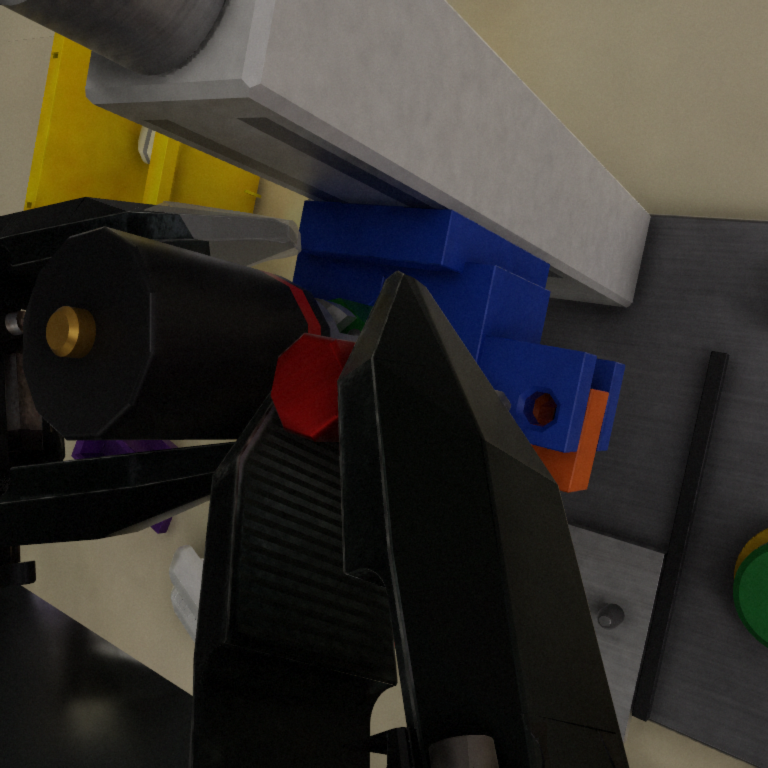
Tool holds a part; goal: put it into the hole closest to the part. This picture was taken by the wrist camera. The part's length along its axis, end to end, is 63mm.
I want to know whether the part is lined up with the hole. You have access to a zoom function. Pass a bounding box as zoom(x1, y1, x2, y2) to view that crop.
zoom(460, 310, 600, 450)
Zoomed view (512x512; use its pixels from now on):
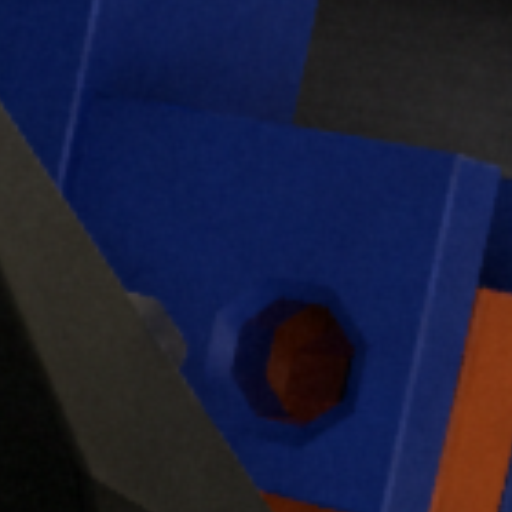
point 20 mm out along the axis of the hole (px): [145, 347]
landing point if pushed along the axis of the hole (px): [218, 354]
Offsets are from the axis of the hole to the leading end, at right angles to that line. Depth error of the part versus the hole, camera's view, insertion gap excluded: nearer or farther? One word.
farther
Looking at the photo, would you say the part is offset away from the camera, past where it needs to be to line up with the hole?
Yes
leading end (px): [168, 349]
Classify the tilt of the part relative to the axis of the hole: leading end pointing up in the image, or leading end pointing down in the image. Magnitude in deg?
0°
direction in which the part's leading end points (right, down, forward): [0.60, 0.07, 0.80]
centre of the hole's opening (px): [285, 360]
